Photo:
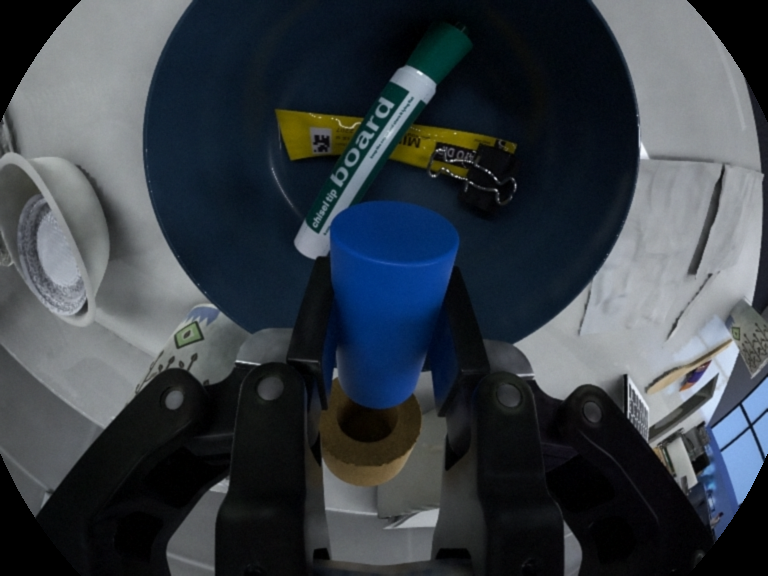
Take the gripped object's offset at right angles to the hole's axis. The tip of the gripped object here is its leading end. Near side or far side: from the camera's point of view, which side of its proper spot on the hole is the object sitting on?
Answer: Near side
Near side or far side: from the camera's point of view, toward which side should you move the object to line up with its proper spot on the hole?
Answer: Far side
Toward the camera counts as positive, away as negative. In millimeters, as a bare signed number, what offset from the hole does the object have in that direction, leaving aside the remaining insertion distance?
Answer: 5.4
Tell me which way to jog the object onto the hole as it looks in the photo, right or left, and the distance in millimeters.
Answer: Left, 2.9 millimeters
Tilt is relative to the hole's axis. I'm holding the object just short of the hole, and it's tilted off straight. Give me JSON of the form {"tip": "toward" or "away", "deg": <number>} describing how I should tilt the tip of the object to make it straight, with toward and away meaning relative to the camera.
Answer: {"tip": "toward", "deg": 2}
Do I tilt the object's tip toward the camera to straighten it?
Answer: Yes.
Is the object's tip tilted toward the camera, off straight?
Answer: No.
